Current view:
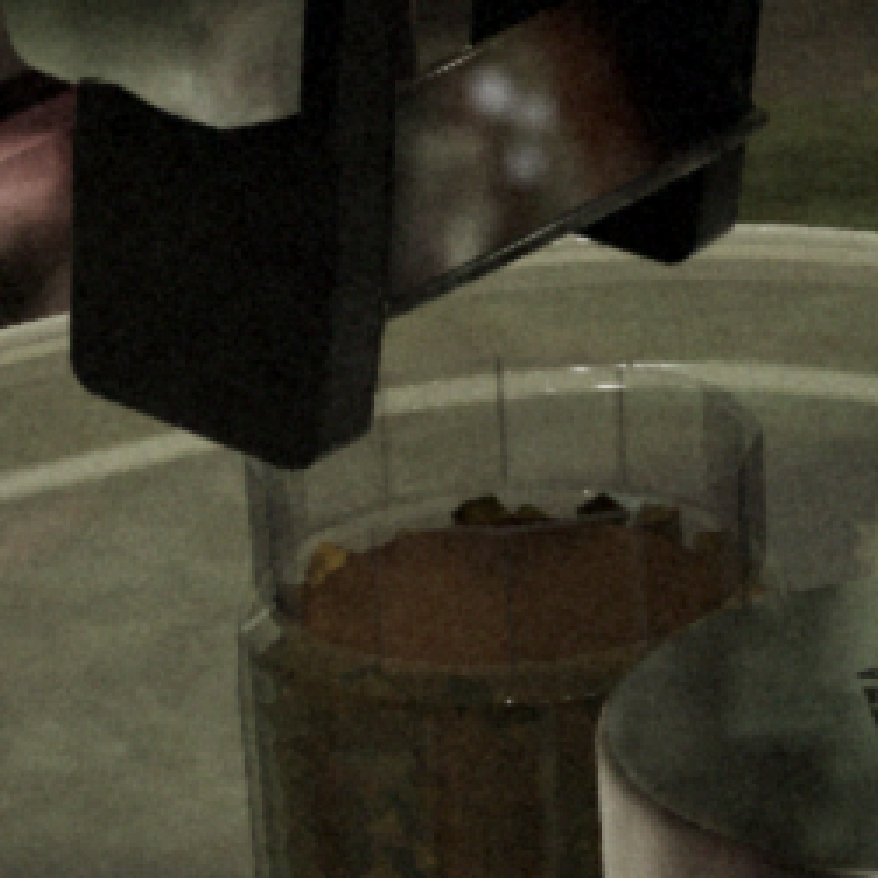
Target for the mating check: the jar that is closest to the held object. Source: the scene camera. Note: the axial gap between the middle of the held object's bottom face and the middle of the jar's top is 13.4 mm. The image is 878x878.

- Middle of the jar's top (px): [502, 437]
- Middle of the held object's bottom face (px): [489, 263]
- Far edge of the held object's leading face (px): [516, 240]
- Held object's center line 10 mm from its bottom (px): [429, 137]
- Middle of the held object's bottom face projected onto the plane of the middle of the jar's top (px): [500, 437]
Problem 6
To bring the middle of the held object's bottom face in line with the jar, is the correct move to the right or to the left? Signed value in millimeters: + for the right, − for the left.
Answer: 0
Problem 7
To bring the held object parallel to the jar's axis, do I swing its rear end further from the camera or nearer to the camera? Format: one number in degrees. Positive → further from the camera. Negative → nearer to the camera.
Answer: -16.0
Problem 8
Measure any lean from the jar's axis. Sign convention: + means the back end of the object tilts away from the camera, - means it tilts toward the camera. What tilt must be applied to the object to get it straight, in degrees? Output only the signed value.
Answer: -16.0
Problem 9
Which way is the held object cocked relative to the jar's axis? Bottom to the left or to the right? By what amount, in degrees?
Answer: 21.5 degrees right
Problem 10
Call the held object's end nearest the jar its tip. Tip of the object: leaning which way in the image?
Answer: Right
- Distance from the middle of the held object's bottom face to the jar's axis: 0 mm
